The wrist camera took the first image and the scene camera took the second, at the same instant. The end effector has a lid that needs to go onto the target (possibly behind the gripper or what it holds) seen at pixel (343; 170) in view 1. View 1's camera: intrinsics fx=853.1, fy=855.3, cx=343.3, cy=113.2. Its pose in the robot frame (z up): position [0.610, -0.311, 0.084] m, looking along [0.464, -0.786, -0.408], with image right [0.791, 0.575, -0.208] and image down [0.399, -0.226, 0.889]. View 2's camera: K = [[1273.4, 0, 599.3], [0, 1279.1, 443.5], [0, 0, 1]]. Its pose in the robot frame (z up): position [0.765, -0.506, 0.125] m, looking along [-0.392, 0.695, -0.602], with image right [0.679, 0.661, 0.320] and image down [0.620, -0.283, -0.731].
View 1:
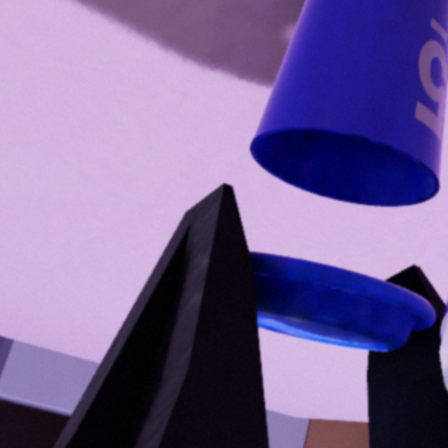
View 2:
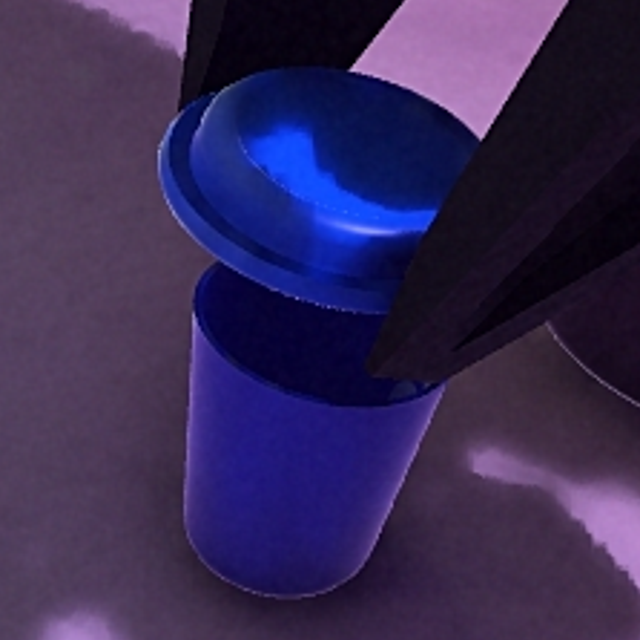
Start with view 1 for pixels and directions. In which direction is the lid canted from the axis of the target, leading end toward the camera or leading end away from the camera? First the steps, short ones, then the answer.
If it were straight, the lid would be seen about 77° from end-on
It's seen about 81° from end-on
Its tail end leans 81 - 77 = 4° away from the camera, so its leading end points toward the camera
Answer: toward
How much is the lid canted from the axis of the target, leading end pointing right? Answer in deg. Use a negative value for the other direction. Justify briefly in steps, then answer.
Leading end at (315, 283)
10 mm back along its center line: (300, 348)
If it were straight, that would be at (300, 348)
The difference has a component of 0.5 px right
At about 6.67 px/mm, that's 0.5 / 6.67 = 0.1 mm
Its tail end leans asin(0.1 / 10) = 1° that way, so its leading end points left
Answer: -1
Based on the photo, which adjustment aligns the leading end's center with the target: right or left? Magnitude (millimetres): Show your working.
Leading end at (315, 283), target at (343, 170)
Gap along the axis ≈ 17.8 mm
Pushed straight on, it lands at (339, 177)
Its miss has a component of 2.9 px left
Scale that way ≈ 6.21 px/mm
Offset = 2.9 / 6.21 = 0.5 mm
Answer: right, 0.5 mm
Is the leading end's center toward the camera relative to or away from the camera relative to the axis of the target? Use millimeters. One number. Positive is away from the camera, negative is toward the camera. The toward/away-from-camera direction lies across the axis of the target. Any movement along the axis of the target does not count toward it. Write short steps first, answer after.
View 1: leading end at (315, 283), target at (343, 170)
View 2: leading end at (346, 200), target at (330, 319)
Let g be the gap along the axis, d the offset away from view 1's camera, and s the offset to the right in view 1
s ≈ -0.5 mm
In view 1 it looks 17.9 mm out along the axis: 0.94 g + 0.35 d = 17.9
In view 2 it looks 12.5 mm out along the axis: 0.81 g - 0.57 d - 0.14 s = 12.5
Solving: g = 17.8 mm, d = 3.4 mm
Answer: 3.4
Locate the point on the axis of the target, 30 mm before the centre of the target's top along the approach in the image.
(300, 360)
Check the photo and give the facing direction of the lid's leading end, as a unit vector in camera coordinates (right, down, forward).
[0.21, -0.92, 0.35]
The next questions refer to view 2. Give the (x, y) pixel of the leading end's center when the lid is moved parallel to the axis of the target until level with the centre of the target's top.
(315, 333)
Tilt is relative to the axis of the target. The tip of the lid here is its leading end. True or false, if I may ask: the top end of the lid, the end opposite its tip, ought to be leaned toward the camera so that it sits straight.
False
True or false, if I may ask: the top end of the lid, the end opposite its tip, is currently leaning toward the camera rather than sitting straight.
True
